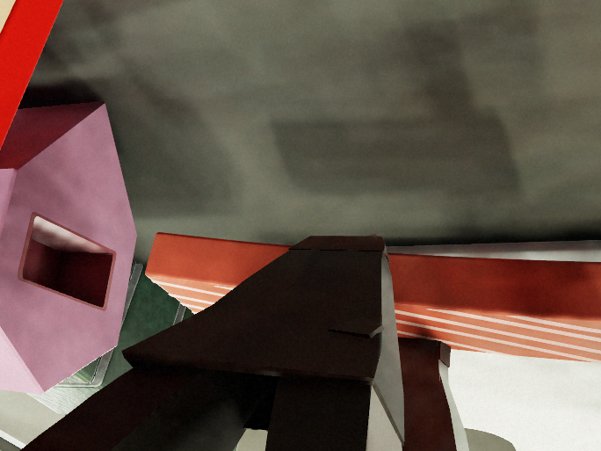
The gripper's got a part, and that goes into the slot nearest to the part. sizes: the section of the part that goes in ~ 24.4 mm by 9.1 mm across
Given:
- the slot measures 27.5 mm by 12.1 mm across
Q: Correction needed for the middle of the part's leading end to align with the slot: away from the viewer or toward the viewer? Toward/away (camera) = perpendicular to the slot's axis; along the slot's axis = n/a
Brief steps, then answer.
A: Leading end at (175, 275), slot at (71, 264)
Gap along the axis ≈ 22.1 mm
Pushed straight in, it lands at (83, 272)
Its miss has a component of 13.1 px away from the viewer
Scale that way ≈ 3.0 px/mm
Offset = 13.1 / 3.0 = 4.4 mm
=> Toward
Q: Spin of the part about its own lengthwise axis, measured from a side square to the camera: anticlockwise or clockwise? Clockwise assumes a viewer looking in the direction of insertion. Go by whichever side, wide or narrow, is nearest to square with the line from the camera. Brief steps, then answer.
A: Across its leading end, its midline runs from (170, 296) to (180, 254)
Square to the camera, that would run from (173, 297) to (177, 252)
So it's rolled about 17° clockwise
=> Clockwise
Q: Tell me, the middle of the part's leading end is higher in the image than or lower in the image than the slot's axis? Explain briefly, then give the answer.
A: Leading end at (175, 275), slot at (71, 264)
Gap along the axis ≈ 22.1 mm
Pushed straight in, it lands at (83, 272)
Its miss has a component of 7.6 px toward the bottom of the picture
Scale that way ≈ 4.97 px/mm
Offset = 7.6 / 4.97 = 1.5 mm
=> Lower
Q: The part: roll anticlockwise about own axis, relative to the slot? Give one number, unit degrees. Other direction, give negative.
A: -6
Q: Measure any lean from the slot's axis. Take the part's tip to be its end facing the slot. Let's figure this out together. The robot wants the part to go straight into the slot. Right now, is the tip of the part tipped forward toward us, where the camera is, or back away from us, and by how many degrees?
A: Forward toward us, 2 degrees.
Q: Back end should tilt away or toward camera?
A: toward
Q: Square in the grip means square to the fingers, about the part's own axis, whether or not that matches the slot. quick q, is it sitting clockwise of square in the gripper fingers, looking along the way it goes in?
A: no
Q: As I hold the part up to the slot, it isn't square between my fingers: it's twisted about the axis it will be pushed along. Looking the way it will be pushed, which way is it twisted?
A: Counterclockwise
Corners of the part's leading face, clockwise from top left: (153, 230), (204, 275), (195, 315), (141, 275)
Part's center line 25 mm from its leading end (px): (296, 287)
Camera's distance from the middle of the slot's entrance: 16.4 cm
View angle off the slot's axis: 52°
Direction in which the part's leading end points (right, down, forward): [-0.90, 0.01, 0.44]
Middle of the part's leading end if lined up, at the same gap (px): (164, 266)
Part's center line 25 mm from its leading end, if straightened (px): (294, 279)
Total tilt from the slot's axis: 4°
